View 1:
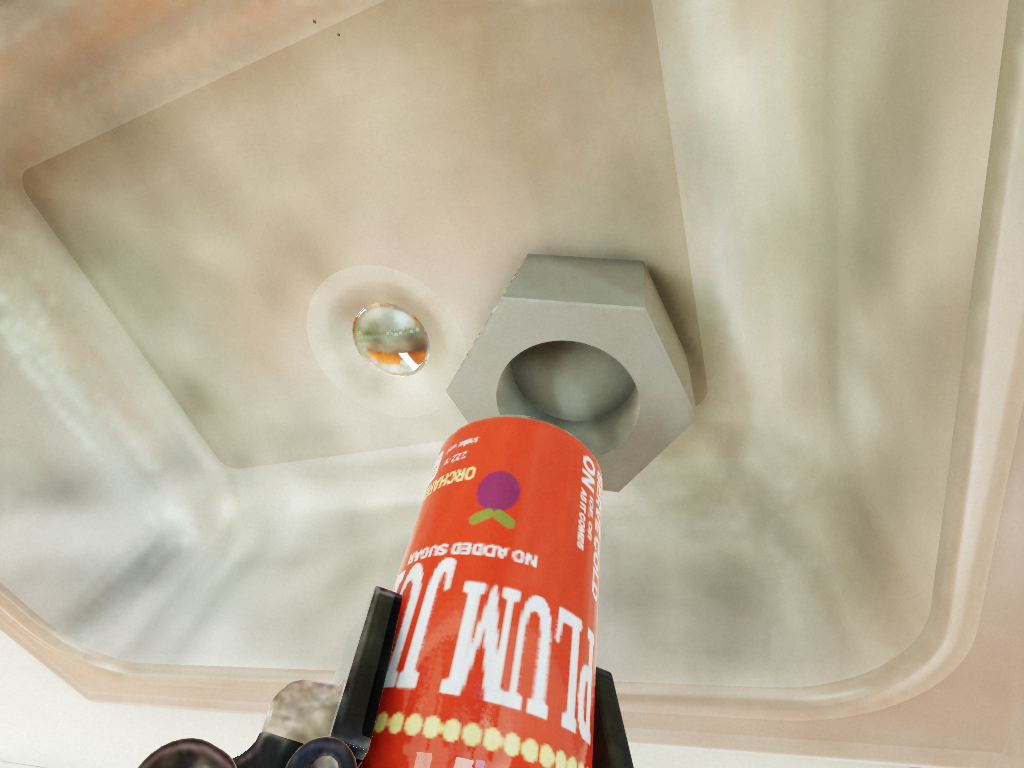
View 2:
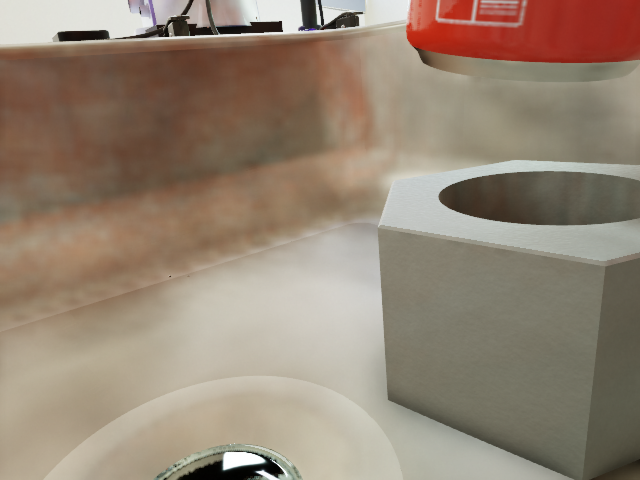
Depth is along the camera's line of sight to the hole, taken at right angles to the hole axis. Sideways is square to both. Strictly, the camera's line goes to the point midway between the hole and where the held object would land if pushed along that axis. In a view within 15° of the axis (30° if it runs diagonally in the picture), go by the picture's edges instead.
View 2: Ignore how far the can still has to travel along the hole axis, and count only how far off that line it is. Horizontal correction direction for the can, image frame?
right
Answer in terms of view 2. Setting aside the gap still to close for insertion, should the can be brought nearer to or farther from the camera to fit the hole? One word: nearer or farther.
farther
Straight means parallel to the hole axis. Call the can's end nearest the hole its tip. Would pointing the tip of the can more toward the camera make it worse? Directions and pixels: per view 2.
No
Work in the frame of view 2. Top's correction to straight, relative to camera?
7.0° away from the camera.
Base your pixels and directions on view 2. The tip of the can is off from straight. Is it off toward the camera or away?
away
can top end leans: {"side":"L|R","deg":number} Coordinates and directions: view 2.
{"side":"R","deg":9.0}
